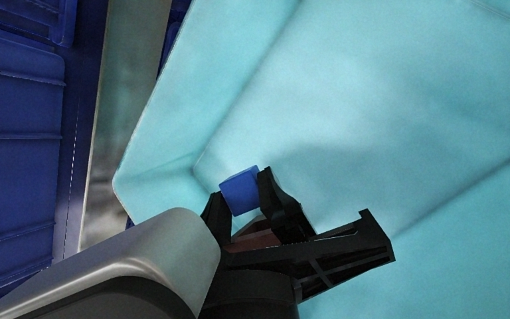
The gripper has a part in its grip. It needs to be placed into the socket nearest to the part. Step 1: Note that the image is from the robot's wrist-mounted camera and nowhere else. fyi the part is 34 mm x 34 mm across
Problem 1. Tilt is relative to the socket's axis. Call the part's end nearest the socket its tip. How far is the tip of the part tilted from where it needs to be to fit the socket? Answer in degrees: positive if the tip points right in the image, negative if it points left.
+4°

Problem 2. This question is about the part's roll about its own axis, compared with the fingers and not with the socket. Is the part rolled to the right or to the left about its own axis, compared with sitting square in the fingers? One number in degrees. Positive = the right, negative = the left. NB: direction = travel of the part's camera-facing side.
0

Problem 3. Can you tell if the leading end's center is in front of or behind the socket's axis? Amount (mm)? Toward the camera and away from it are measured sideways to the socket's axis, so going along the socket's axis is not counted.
Can't tell exactly from this view: somewhere between 13.0 mm in front and 5.0 mm behind. I'd look again from closer, or from another side.

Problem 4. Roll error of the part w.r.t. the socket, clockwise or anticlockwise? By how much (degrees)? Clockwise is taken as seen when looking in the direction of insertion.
13° anticlockwise

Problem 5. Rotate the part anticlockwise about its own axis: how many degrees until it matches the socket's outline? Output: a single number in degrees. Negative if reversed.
-13

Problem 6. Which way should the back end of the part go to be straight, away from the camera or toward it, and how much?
Away from the camera, 8 degrees.

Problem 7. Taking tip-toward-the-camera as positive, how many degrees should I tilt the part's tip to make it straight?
8 degrees

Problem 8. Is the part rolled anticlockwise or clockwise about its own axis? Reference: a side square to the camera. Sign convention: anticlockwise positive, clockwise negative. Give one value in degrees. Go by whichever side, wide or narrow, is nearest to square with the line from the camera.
-19
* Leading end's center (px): [253, 204]
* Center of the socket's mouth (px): [261, 224]
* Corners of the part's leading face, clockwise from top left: [242, 204], [270, 193], [266, 204], [233, 218]
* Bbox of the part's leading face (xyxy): [233, 193, 270, 218]
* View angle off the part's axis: 76°
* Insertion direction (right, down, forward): [0.38, 0.92, -0.10]
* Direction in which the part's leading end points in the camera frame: [0.43, 0.90, 0.04]
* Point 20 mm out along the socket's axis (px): [253, 205]
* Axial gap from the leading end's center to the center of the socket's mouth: 20.7 mm
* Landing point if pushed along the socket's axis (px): [261, 224]
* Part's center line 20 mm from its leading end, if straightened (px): [245, 185]
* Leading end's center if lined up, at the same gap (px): [253, 204]
